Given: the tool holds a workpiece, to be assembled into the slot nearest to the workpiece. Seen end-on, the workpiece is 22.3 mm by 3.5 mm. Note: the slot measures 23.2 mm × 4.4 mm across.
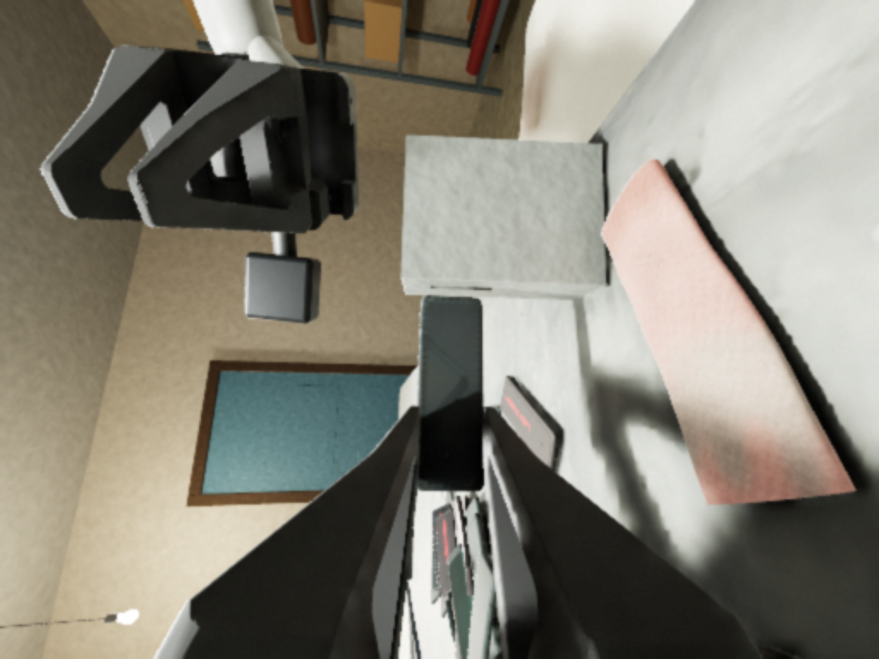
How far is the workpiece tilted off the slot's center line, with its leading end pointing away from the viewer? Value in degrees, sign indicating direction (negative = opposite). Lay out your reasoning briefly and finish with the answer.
If it were straight, the workpiece would be seen about 78° from end-on
It's seen about 68° from end-on
Its back end leans 78 - 68 = 10° toward the viewer, so its leading end points away from the viewer
So: 10

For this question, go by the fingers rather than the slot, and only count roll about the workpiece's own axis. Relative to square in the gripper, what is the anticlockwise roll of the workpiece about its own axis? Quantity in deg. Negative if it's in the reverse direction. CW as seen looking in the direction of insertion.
-6
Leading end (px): [451, 297]
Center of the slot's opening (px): [461, 288]
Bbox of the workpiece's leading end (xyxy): [422, 294, 480, 299]
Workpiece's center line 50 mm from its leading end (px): [449, 440]
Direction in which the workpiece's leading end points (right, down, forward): [0.02, -0.96, 0.29]
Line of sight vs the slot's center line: 77°
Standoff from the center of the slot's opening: 4.2 mm
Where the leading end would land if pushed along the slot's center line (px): [451, 286]
